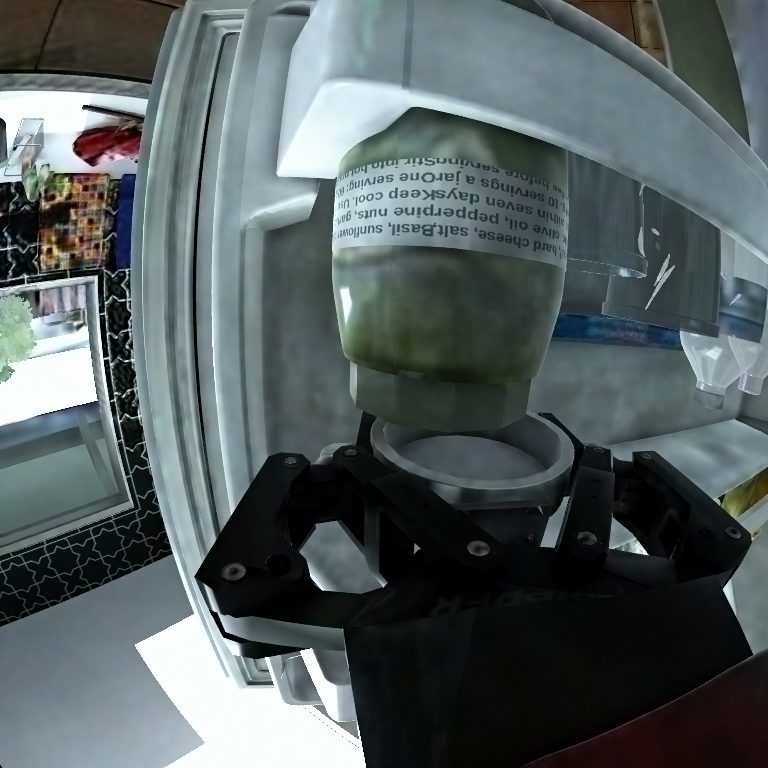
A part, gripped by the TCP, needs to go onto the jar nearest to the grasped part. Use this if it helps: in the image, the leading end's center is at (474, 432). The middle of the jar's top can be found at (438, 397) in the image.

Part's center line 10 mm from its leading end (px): (470, 456)
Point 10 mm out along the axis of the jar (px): (435, 421)
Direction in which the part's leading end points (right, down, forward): [0.03, -0.95, -0.30]
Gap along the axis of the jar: 7.8 mm
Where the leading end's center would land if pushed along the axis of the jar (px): (477, 411)
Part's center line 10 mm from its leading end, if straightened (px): (470, 456)
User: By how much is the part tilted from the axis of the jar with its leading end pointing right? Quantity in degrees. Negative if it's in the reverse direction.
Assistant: -1
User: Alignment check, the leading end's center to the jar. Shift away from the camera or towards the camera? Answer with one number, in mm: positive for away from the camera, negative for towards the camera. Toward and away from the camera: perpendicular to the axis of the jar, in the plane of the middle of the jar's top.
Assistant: 11.0
